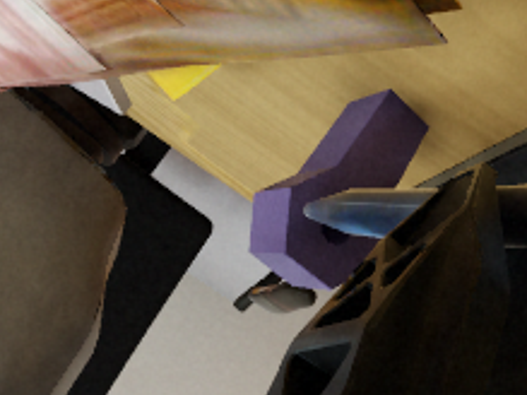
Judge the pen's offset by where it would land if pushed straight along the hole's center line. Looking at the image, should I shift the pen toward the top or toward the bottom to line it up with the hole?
Shift it toward the bottom of the image.

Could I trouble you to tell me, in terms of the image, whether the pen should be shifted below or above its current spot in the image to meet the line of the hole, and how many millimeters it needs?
Below, 4.5 mm

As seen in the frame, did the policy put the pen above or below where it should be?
Above

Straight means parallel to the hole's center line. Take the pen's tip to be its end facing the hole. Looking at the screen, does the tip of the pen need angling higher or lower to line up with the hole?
Lower

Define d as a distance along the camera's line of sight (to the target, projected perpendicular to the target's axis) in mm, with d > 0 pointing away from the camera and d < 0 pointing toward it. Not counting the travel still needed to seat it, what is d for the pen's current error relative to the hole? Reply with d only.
-7.9

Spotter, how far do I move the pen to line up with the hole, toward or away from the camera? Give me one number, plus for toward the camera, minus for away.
-7.9 mm

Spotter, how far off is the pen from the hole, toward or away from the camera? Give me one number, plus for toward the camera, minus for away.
+7.9 mm

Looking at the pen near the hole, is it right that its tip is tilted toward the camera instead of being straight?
No
